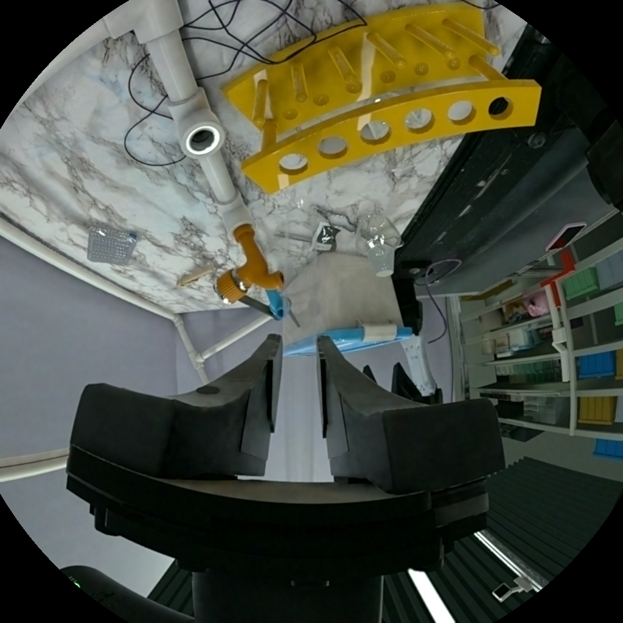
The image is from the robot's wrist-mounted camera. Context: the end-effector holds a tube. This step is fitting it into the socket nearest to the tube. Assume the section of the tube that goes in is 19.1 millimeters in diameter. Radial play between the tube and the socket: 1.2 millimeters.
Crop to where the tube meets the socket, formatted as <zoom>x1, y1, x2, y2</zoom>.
<zoom>180, 120, 380, 320</zoom>
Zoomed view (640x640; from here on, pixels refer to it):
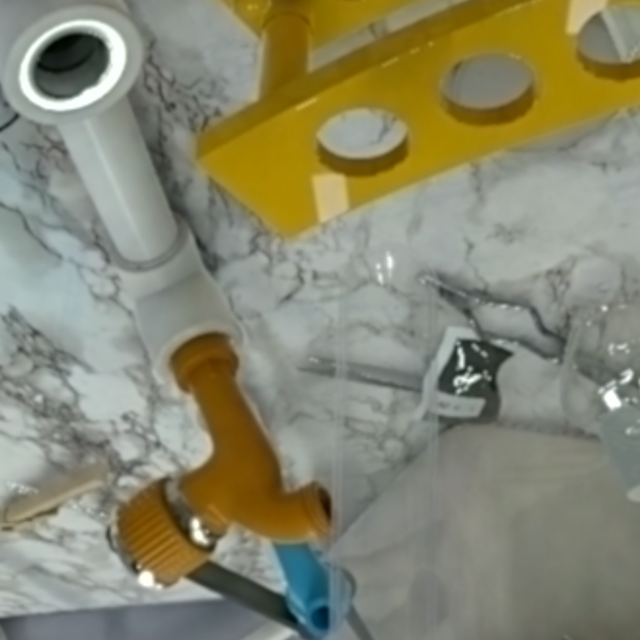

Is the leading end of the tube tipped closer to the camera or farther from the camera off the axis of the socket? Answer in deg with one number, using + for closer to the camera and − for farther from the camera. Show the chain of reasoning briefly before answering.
If it were straight, the tube would be seen about 50° from end-on
It's seen about 62° from end-on
Its tail end leans 62 - 50 = 12° farther from the camera, so its leading end points closer to the camera
So: +12

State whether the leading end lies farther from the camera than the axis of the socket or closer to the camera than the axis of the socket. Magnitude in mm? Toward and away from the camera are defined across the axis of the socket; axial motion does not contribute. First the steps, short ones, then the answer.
Leading end at (390, 248), socket at (363, 144)
Gap along the axis ≈ 36.1 mm
Pushed straight in, it lands at (379, 133)
Its miss has a component of 10.0 px closer to the camera
Scale that way ≈ 3.05 px/mm
Offset = 10.0 / 3.05 = 3.3 mm
So: 3.3 mm closer

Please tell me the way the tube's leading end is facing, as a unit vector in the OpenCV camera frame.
[0.01, -1.00, 0.03]

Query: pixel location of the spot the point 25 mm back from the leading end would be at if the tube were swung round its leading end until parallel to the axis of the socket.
(399, 349)

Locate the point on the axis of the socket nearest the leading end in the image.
(371, 260)
